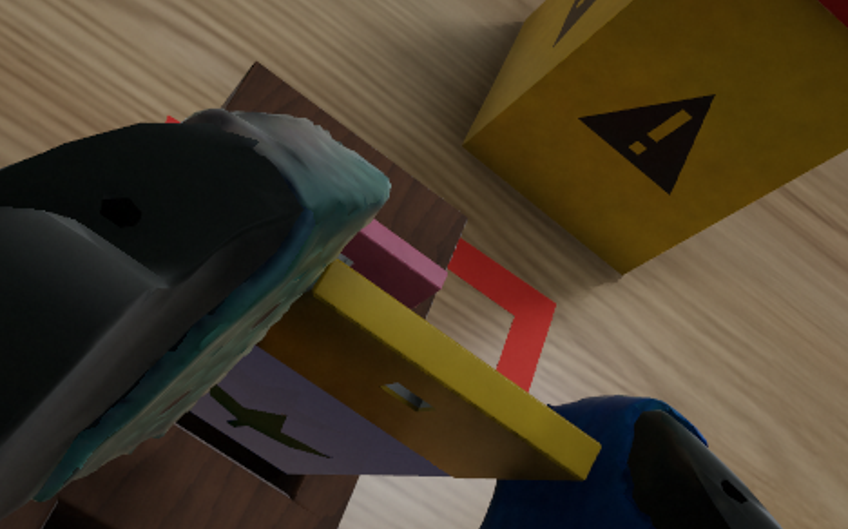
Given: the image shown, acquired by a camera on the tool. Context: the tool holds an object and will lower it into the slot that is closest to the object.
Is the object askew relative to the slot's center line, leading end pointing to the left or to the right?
Right
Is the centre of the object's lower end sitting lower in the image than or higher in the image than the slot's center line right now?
Higher
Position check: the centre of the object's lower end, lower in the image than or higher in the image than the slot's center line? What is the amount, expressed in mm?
Higher, 0.7 mm
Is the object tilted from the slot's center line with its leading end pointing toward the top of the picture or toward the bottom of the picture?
Up
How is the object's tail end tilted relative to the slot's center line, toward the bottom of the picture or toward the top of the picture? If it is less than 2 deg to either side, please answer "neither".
Down
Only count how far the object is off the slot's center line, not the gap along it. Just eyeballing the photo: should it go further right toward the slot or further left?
It should go further right.
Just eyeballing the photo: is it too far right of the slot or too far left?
It's too far left.
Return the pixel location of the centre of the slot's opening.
x=218, y=425
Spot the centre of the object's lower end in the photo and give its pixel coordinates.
x=218, y=417
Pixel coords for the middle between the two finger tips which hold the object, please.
x=453, y=274
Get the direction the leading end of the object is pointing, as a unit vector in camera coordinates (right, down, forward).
[-0.31, 0.10, 0.94]
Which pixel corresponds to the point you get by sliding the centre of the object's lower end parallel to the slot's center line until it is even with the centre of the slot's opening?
x=213, y=420
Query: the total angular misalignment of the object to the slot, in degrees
17 deg
